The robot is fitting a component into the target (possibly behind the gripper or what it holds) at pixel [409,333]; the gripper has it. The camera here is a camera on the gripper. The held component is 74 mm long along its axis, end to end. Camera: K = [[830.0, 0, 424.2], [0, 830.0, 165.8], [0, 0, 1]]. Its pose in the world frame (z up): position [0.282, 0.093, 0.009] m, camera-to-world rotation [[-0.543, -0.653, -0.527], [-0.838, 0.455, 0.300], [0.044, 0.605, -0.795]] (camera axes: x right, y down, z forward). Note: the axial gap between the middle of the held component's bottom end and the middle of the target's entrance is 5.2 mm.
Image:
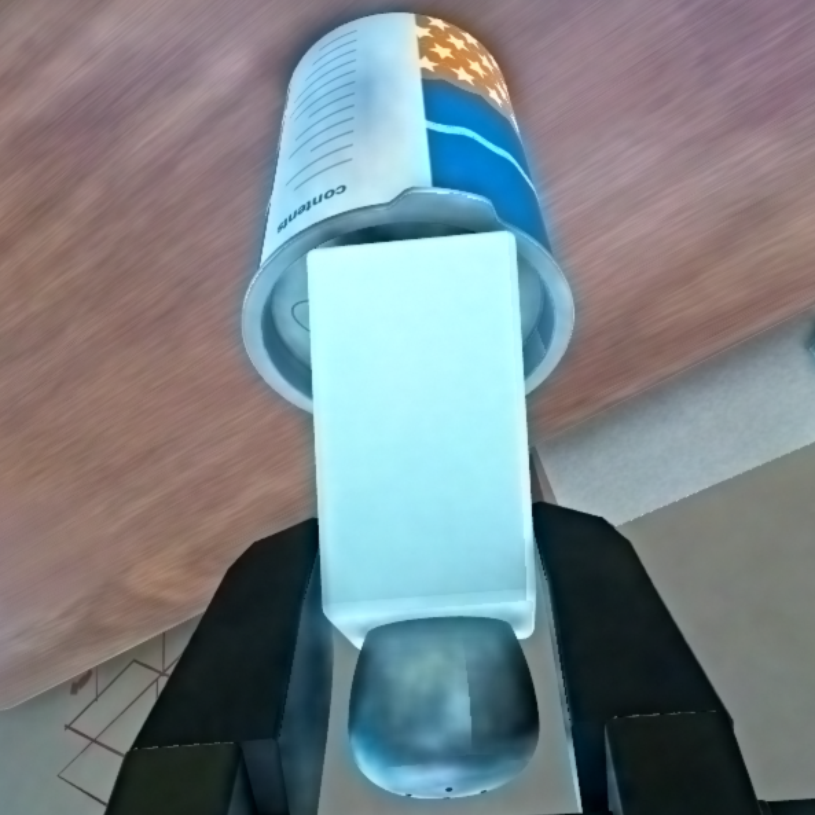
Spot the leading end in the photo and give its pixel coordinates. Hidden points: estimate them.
(420, 290)
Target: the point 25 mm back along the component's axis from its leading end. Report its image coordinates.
(427, 423)
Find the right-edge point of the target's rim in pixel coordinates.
(554, 326)
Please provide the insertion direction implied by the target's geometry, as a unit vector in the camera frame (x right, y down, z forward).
[-0.04, -0.61, 0.79]
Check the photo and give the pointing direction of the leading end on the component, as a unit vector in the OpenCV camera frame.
[-0.05, -0.78, 0.62]
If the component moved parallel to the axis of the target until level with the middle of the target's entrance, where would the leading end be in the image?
(419, 270)
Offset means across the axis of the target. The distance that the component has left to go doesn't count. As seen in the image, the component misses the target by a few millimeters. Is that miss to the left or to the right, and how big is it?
To the right, 2 mm
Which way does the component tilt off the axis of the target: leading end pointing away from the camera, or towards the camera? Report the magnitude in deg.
14° towards
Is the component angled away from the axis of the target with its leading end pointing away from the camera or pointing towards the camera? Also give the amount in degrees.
14° towards
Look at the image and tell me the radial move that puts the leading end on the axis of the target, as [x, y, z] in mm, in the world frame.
[-13.5, 11.2, 0.0]
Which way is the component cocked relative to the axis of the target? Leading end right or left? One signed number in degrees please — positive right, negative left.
0
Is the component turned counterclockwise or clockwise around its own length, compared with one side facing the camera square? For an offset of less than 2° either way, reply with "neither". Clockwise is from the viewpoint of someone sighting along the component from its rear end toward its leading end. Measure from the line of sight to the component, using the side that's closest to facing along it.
counterclockwise
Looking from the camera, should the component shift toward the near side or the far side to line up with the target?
Far side
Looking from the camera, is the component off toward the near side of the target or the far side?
Near side
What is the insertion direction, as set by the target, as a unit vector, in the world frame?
[0.00, 0.00, -1.00]
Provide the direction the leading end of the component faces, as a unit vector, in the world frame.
[0.21, -0.13, -0.97]
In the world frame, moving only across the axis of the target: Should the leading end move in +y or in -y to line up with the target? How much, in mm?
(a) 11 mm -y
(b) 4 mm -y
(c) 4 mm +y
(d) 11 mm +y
d
